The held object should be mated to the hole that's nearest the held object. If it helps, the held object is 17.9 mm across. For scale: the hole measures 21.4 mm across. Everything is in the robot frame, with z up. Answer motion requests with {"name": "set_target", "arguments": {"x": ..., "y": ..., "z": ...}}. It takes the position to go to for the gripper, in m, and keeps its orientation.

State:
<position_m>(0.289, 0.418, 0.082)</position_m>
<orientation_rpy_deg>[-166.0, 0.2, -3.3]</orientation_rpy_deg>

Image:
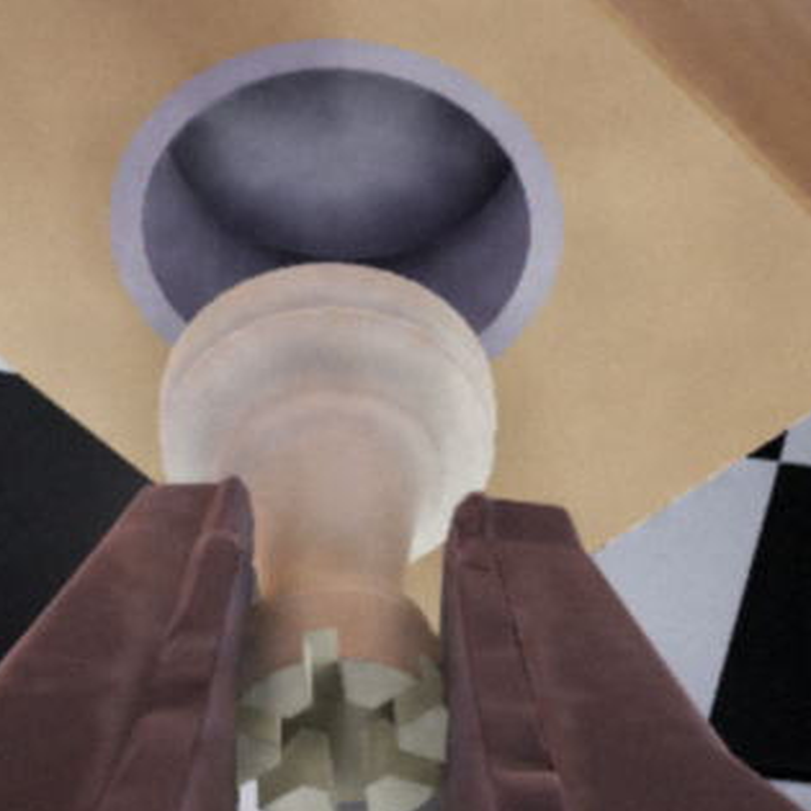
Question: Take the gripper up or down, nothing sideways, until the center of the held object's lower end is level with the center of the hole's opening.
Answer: {"name": "set_target", "arguments": {"x": 0.289, "y": 0.418, "z": 0.073}}
